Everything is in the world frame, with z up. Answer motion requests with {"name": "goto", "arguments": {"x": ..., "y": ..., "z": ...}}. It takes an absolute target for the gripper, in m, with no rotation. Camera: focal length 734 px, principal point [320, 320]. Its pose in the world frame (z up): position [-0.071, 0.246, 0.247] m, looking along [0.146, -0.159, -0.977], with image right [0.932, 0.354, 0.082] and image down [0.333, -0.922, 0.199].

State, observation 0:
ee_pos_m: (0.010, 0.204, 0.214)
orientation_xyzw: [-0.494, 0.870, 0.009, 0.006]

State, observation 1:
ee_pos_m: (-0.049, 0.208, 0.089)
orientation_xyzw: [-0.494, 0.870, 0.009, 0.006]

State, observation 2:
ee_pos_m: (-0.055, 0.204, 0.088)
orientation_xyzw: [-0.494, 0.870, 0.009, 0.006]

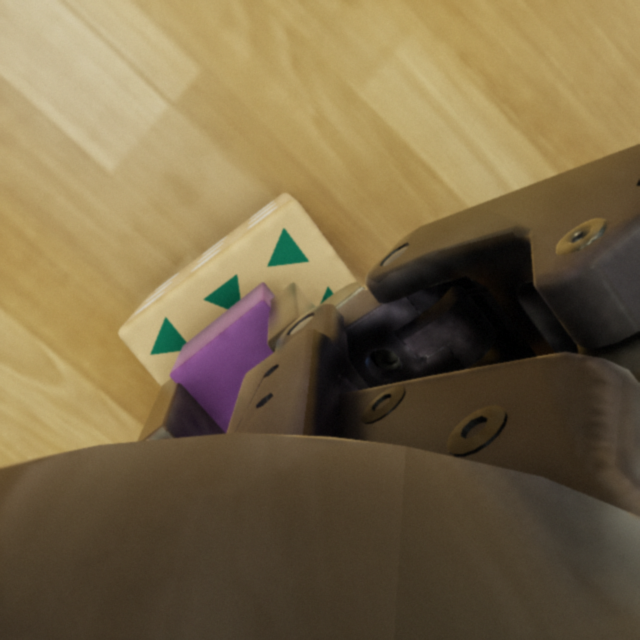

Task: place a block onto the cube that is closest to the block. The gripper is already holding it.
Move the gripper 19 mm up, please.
{"name": "goto", "arguments": {"x": -0.055, "y": 0.204, "z": 0.107}}
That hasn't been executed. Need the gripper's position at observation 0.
(0.010, 0.204, 0.214)
